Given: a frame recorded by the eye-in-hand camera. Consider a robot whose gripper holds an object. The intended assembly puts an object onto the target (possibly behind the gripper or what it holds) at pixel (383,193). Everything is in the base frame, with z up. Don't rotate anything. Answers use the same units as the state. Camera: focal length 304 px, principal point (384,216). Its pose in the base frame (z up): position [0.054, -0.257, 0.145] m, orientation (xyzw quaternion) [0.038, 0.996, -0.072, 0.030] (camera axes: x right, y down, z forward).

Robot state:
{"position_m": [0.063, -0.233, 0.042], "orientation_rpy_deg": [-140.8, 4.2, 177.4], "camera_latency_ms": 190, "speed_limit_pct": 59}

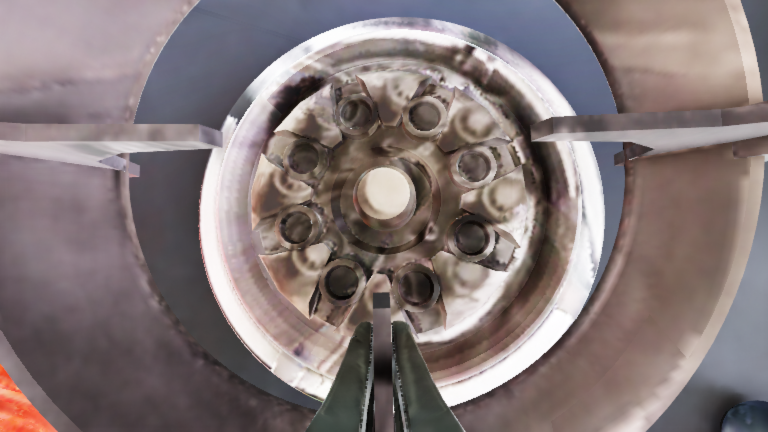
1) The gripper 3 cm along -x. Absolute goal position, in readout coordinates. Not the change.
[0.033, -0.233, 0.042]

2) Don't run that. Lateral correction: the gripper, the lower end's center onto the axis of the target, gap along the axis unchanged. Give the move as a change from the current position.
[0.000, 0.008, 0.000]
